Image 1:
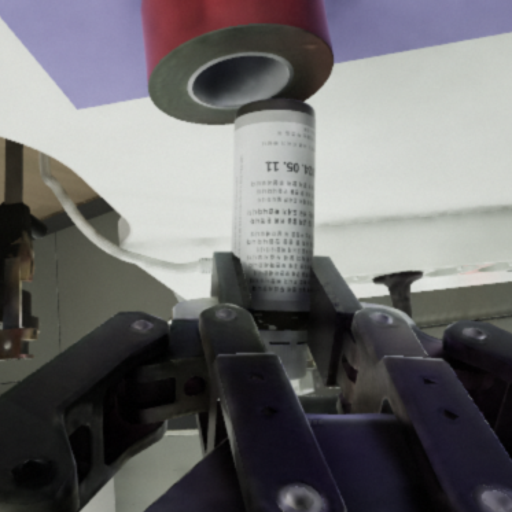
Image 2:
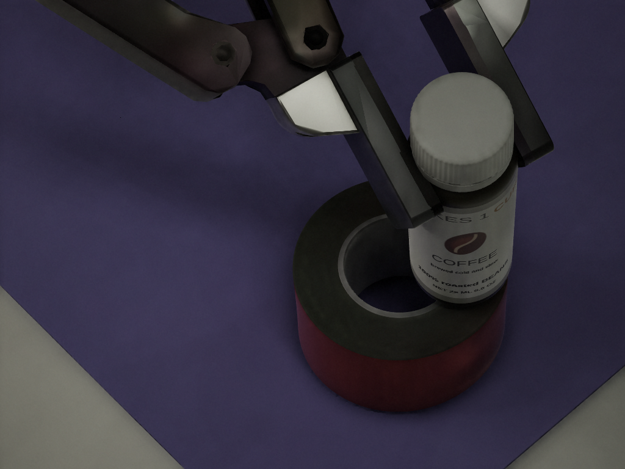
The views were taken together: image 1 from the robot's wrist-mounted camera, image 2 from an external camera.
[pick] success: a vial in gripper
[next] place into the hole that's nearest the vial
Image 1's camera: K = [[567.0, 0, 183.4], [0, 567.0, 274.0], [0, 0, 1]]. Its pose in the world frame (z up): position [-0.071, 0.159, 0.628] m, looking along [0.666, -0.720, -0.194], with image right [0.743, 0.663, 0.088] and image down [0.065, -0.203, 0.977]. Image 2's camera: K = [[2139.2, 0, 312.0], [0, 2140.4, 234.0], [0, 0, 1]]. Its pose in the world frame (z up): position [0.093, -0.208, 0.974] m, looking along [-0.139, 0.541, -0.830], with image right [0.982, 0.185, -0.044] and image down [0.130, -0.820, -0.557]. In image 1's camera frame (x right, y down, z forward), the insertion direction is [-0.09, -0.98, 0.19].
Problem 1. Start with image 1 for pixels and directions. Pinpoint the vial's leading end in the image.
[274, 110]

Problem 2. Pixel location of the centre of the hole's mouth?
[240, 83]

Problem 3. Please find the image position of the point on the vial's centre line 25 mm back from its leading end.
[273, 194]

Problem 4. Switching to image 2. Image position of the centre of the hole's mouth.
[400, 263]

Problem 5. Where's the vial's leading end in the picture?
[460, 261]

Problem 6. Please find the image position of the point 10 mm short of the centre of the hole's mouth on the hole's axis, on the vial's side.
[400, 240]

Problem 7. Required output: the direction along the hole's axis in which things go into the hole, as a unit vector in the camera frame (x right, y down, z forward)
[0.04, 0.56, 0.83]

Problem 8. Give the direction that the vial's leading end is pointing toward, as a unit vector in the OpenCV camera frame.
[0.06, 0.39, 0.92]

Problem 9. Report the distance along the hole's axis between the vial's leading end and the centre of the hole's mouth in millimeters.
4.2 mm

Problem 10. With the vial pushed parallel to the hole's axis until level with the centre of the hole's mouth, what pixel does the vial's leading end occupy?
[460, 271]

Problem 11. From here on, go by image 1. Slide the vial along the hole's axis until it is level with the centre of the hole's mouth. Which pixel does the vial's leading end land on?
[273, 97]

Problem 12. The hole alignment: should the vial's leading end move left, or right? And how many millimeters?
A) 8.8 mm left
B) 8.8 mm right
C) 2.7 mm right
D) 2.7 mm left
A

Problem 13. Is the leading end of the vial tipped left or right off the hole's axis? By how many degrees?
8 deg right

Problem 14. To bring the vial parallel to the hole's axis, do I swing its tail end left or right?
Right

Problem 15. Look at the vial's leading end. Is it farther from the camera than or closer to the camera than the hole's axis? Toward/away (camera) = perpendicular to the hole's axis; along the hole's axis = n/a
Farther

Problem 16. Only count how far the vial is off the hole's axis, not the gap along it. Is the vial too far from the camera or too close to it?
Too far from the camera, by 11.4 mm.

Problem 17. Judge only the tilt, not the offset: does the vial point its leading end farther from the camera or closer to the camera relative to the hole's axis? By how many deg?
8 deg closer

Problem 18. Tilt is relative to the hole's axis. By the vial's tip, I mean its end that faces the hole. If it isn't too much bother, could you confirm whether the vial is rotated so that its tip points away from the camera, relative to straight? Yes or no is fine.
No

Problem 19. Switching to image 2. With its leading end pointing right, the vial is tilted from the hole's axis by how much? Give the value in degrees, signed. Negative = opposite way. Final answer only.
1
